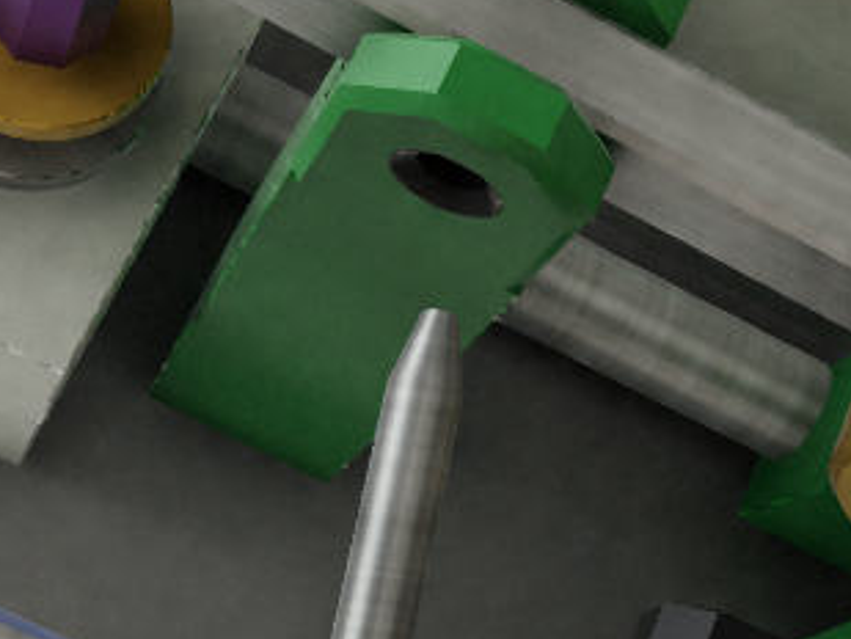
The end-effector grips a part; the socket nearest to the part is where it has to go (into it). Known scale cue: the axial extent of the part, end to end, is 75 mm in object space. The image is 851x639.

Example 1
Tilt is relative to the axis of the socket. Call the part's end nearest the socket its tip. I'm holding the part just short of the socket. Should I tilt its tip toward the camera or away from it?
Away from the camera.

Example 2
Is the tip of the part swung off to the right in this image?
No.

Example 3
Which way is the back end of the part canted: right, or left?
It's canted right.

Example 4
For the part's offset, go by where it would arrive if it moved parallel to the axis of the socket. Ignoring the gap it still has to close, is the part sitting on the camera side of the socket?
Yes

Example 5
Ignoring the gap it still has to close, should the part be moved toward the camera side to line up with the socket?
No

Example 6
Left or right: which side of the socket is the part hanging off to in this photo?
right

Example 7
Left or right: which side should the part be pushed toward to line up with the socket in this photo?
left

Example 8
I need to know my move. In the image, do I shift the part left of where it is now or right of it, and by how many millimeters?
Left of it, 4 mm
